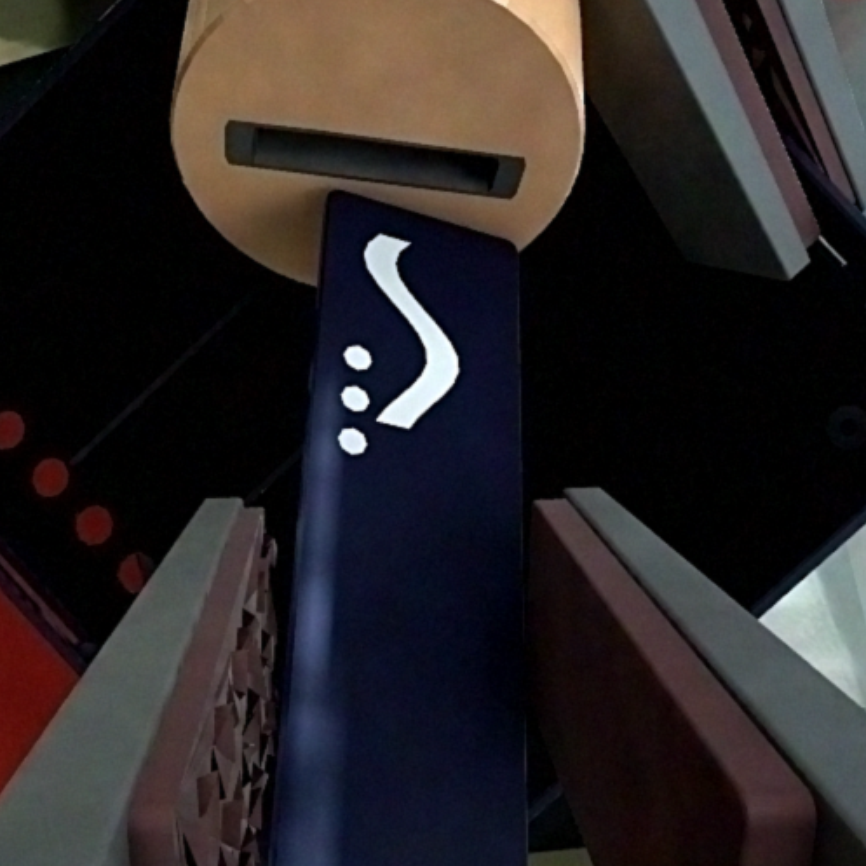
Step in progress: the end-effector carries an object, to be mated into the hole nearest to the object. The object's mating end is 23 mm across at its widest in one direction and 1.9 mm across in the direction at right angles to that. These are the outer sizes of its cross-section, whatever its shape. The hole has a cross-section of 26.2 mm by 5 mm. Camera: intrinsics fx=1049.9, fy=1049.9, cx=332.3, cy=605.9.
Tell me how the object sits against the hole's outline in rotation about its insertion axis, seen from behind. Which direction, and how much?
Clockwise, 13 degrees
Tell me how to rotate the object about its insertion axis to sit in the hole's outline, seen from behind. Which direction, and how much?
Counterclockwise, 13 degrees
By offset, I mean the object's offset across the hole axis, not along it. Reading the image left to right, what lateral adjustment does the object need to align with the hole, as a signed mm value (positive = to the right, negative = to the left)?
-5.7 mm
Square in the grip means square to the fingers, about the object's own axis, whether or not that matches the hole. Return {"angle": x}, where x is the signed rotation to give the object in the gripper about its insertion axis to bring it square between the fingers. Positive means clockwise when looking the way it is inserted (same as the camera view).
{"angle": -20}
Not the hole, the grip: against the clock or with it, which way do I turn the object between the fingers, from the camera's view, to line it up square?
against
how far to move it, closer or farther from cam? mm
closer, 7.9 mm
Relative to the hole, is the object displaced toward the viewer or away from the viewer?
Away from the viewer
